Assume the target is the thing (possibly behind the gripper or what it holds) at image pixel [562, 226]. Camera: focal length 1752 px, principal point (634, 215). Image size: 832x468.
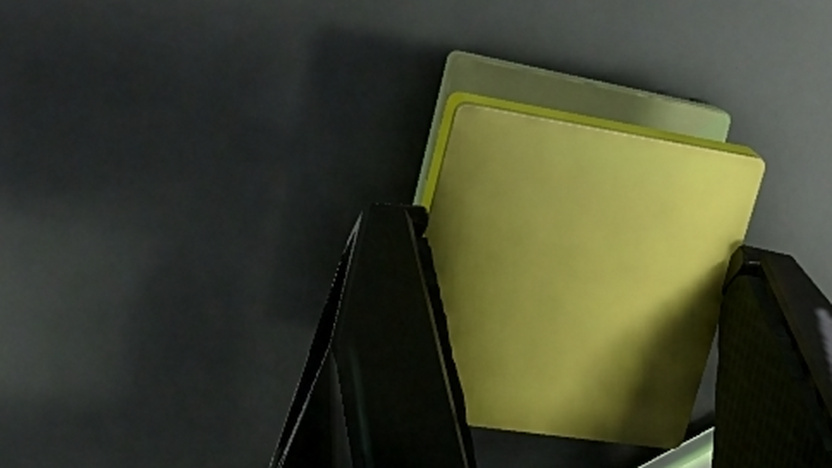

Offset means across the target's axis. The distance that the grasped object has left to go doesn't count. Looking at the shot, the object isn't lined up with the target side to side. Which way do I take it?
Right
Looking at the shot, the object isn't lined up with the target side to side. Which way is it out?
Left
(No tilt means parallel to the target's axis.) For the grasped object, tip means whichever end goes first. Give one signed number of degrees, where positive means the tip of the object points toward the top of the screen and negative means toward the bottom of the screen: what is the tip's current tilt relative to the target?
5
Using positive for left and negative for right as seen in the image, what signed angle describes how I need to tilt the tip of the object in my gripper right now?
-2°
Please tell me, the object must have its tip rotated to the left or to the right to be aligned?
To the right.
